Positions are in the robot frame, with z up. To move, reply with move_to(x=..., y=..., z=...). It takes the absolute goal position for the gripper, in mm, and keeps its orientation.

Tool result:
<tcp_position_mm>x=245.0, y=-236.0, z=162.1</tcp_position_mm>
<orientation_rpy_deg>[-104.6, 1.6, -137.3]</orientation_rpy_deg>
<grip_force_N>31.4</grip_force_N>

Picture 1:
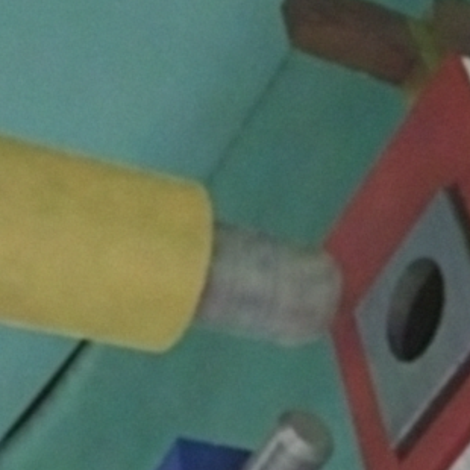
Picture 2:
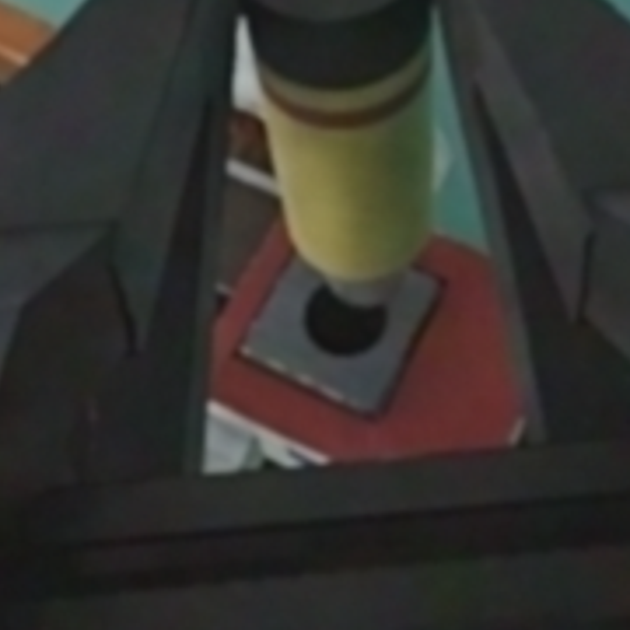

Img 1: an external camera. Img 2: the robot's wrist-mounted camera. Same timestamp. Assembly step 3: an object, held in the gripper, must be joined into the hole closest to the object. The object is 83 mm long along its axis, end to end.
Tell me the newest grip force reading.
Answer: 31.4 N
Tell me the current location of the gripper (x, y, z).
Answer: x=245.0, y=-236.0, z=162.1
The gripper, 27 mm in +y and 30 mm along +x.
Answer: move_to(x=275.0, y=-209.0, z=162.1)
